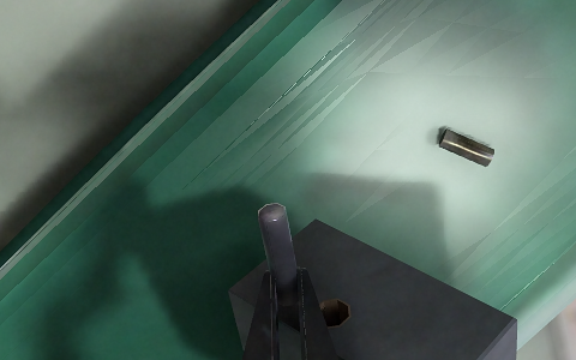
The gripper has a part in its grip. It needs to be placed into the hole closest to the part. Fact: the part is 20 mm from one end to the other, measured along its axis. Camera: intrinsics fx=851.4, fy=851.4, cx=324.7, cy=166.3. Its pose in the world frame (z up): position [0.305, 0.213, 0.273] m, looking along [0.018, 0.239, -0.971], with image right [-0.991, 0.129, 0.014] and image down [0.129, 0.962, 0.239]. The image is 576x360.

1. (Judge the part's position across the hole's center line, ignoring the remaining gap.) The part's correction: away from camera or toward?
Toward the camera.
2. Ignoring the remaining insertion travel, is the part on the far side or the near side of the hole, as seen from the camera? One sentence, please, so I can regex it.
It is on the far side.
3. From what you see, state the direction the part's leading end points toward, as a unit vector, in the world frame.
[-0.01, 0.92, -0.39]
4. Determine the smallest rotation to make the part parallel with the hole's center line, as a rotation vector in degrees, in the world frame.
[0, 0, 0]
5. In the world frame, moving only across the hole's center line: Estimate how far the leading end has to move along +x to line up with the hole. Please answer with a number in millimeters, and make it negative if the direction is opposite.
-7.0
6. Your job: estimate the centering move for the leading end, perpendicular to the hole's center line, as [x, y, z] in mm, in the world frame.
[-7.0, 0.4, 1.0]
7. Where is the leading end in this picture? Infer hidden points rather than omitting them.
(288, 297)
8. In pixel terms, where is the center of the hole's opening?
(331, 313)
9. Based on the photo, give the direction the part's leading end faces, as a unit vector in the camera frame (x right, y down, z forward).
[0.12, 0.79, 0.60]
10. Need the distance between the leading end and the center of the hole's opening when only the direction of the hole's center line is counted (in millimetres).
4.2 mm
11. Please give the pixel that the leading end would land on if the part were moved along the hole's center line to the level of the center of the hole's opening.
(292, 313)
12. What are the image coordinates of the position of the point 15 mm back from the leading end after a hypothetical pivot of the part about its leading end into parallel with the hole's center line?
(276, 233)
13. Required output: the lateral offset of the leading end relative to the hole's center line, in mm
7.0 mm
